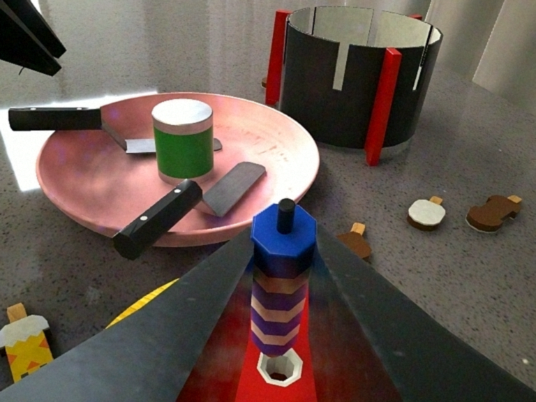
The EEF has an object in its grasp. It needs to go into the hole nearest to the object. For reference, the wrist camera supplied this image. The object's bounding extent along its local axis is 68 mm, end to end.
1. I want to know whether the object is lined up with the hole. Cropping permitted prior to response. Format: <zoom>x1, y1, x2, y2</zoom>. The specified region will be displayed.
<zoom>170, 222, 350, 402</zoom>
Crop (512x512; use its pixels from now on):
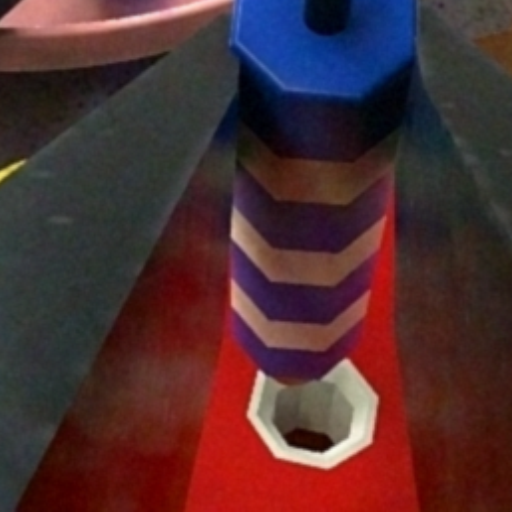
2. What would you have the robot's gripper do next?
Tilt the object's rear end 14.7° away from the viewer, pivoting on its bottom. Move the object 2.9 mm to the right and 4.1 mm away from the viewer. Then push it straight in.
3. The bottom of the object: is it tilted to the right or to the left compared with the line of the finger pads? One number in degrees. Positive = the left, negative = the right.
-0.1
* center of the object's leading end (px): (292, 359)
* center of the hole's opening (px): (313, 406)
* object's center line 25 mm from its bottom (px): (302, 255)
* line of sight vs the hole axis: 33.0°
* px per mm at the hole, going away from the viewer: 8.0
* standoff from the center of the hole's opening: 14.1 mm
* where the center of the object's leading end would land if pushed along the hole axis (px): (283, 435)
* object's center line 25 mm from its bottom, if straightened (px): (311, 194)
